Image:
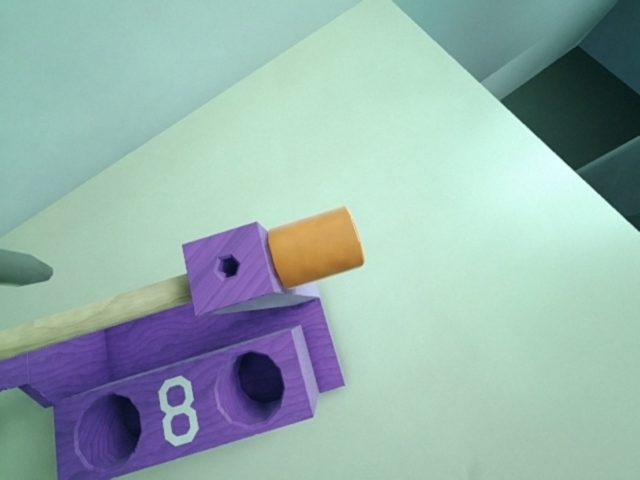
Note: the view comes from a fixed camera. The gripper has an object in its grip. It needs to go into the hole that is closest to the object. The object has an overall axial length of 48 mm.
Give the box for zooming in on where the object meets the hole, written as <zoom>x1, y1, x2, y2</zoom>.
<zoom>0, 60, 390, 450</zoom>
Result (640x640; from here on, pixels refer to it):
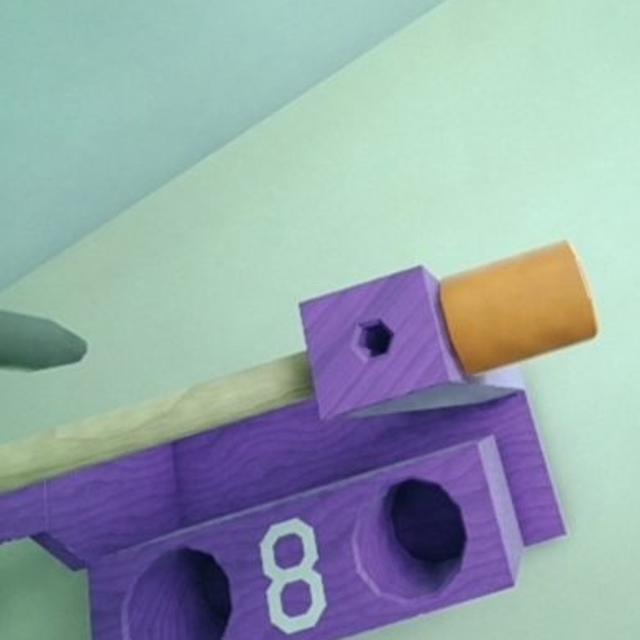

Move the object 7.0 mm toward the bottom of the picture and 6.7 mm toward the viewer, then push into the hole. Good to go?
Not yet. That move goes the wrong way. Tilt the object's rear end 4 degrees toward the bottom of the picture and 3 degrees toward the viewer, pivoting on its leading end. Move the object 7.0 mm toward the top of the picture and 6.7 mm toward the viewer. Then guide it straight in.
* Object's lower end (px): [78, 351]
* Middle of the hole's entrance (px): [371, 340]
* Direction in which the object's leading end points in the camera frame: [0.11, 0.28, 0.95]
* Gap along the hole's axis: 41.8 mm
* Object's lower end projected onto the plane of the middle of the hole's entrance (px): [326, 373]
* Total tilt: 5 degrees
